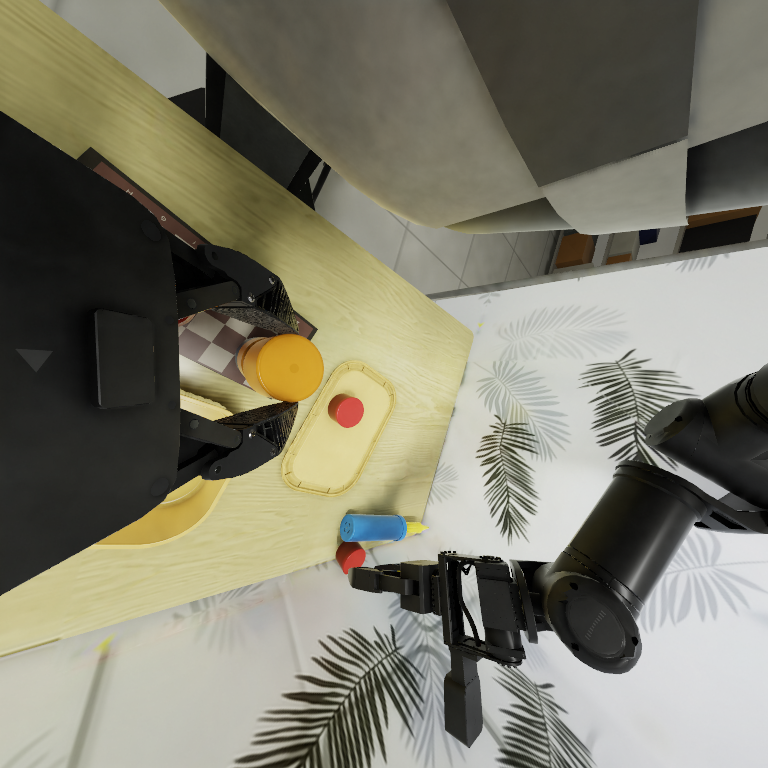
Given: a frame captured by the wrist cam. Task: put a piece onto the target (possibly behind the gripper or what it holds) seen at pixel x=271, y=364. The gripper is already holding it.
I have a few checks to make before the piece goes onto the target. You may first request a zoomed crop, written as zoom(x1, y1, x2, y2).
zoom(160, 290, 310, 440)
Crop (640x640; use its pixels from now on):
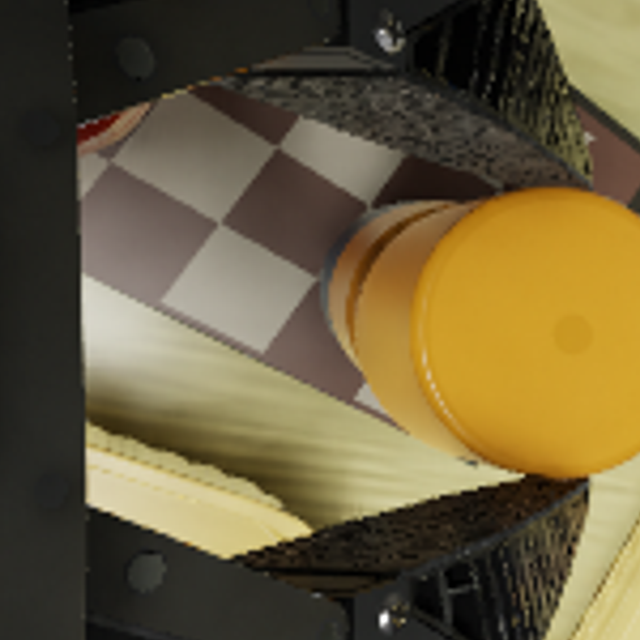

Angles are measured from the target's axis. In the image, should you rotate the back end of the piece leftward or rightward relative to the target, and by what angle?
Leftward, 7°

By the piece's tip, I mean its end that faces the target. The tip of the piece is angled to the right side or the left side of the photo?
It is angled to the left side.

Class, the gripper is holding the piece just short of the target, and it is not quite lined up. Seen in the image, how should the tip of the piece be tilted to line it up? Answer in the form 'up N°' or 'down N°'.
up 6°

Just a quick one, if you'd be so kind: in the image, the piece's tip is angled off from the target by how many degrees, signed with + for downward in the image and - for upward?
+6°

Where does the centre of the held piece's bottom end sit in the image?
(498, 333)

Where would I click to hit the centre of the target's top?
(476, 317)

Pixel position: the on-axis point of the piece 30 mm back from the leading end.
(557, 334)

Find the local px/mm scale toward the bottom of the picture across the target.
4.1

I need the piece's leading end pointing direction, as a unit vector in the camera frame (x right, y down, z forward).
[-0.70, -0.06, 0.71]

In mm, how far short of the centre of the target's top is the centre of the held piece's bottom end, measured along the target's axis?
Can't tell exactly from nearly end-on: roughly 17 to 45 mm. A look from the side would help.

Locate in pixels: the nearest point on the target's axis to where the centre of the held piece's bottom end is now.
(519, 337)

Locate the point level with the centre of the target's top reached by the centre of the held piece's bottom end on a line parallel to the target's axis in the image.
(458, 314)
